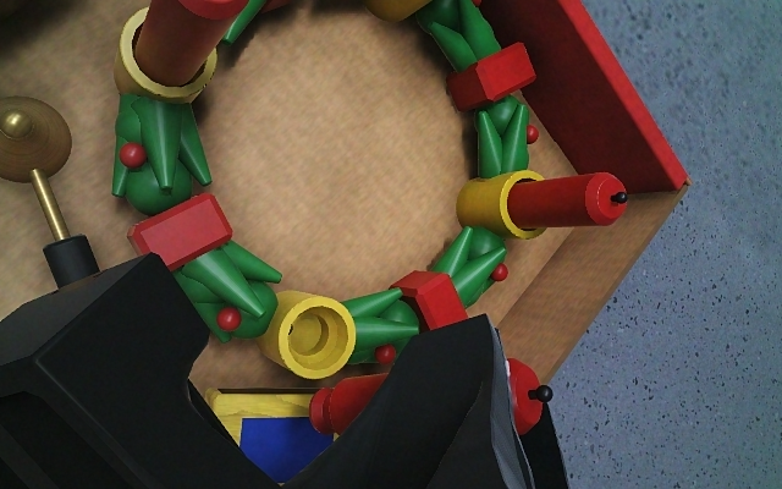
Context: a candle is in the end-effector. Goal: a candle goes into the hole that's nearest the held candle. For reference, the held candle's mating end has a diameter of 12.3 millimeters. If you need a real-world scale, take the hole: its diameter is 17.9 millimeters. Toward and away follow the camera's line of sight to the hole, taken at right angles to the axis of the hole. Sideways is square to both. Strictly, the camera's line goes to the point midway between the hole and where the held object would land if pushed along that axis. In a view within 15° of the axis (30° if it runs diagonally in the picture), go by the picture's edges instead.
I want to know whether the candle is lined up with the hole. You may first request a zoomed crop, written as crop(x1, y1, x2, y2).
crop(90, 149, 430, 489)
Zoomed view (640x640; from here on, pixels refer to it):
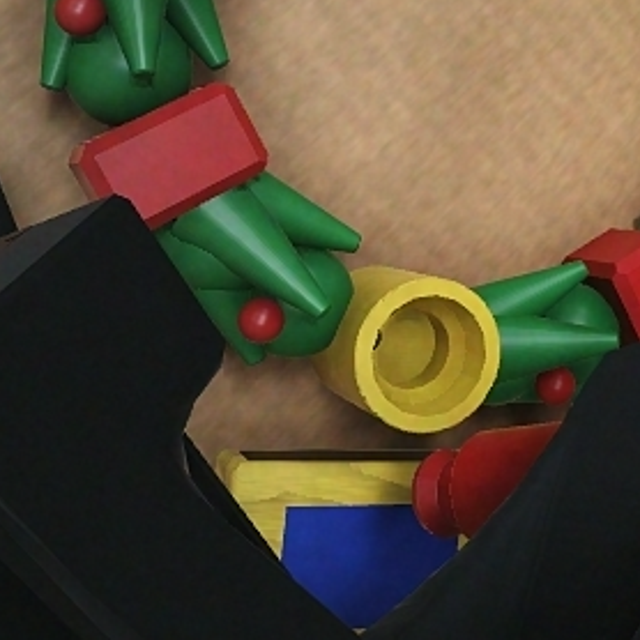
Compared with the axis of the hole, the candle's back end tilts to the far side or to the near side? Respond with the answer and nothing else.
Far side
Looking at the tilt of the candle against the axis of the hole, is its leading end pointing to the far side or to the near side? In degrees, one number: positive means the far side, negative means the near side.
-16
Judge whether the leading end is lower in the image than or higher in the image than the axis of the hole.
Lower
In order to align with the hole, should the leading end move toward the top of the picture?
Yes
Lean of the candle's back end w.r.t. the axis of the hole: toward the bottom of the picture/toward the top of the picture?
Up
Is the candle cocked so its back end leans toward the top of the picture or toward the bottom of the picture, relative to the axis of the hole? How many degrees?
Up, 24 degrees
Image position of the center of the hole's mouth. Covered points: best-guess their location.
[430, 355]
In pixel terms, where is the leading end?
[438, 493]
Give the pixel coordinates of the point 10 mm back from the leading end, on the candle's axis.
[490, 489]
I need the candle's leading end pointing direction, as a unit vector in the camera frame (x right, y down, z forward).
[-0.78, 0.22, 0.59]
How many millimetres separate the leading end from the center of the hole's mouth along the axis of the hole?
14 mm
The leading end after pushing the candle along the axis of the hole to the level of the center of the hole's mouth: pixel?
[406, 472]
